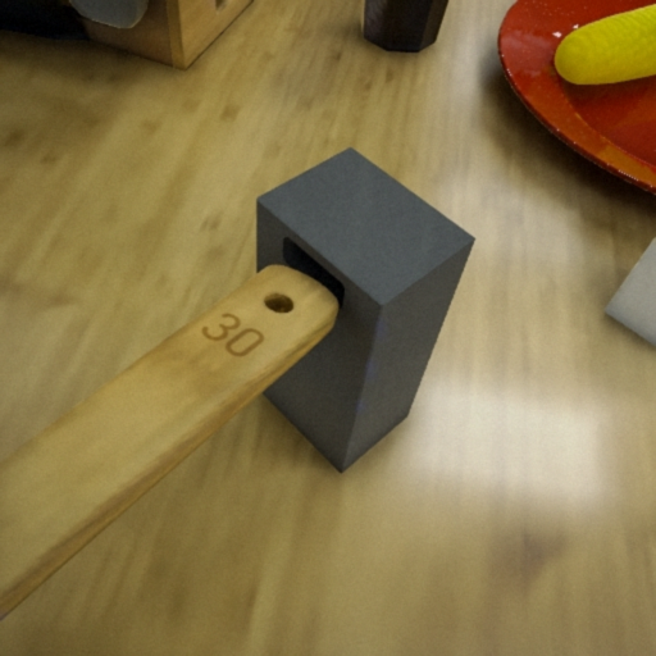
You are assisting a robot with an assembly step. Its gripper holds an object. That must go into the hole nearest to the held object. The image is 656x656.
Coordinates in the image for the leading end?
(311, 288)

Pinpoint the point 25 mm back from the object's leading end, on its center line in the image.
(257, 331)

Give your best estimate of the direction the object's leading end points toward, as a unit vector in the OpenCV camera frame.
[0.53, -0.49, 0.70]

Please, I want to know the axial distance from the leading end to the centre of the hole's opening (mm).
2.3

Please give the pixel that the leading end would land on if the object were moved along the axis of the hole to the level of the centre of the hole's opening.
(317, 284)

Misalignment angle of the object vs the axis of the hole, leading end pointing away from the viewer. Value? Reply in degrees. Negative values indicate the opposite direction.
17

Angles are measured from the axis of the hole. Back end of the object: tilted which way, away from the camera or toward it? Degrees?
Toward the camera, 17°

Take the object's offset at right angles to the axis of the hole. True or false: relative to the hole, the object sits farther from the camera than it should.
True

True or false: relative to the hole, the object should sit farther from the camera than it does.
False

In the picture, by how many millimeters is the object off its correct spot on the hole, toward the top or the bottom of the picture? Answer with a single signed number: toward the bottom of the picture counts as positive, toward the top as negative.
+3.5 mm

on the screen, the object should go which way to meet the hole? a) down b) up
b

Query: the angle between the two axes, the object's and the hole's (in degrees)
18
